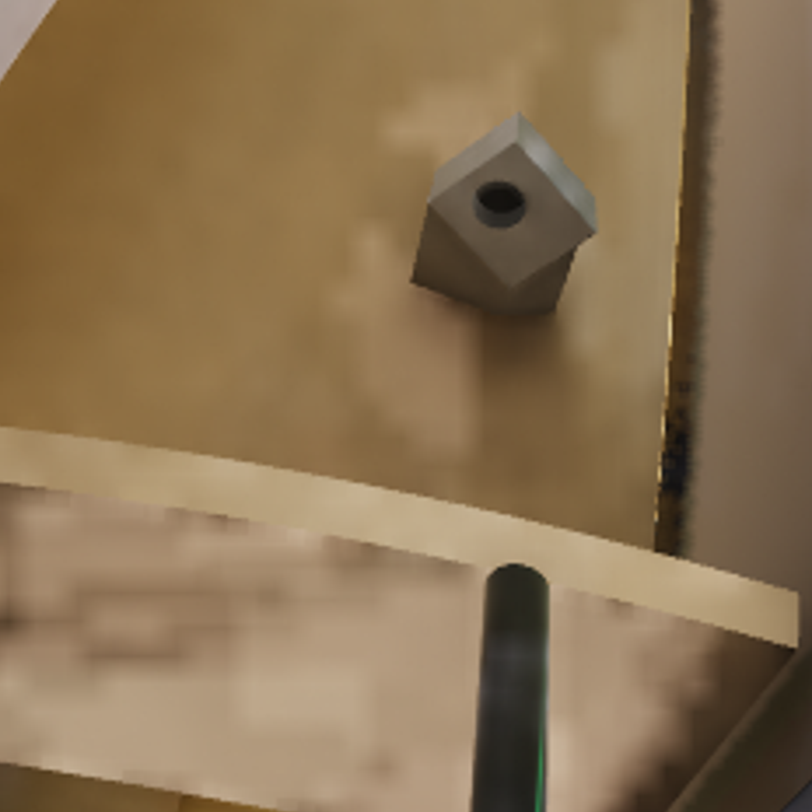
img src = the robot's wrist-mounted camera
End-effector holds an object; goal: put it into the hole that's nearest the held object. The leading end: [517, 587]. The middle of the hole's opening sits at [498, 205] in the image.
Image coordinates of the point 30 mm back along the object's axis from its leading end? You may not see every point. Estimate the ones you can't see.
[510, 720]
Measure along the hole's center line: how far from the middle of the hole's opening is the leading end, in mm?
Can't tell exactly from this far: about 147 to 184 mm. A closer look would settle it.
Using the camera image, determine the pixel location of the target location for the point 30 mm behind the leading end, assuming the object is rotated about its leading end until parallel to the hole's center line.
[508, 718]
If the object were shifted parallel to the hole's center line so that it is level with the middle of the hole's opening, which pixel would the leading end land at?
[539, 204]
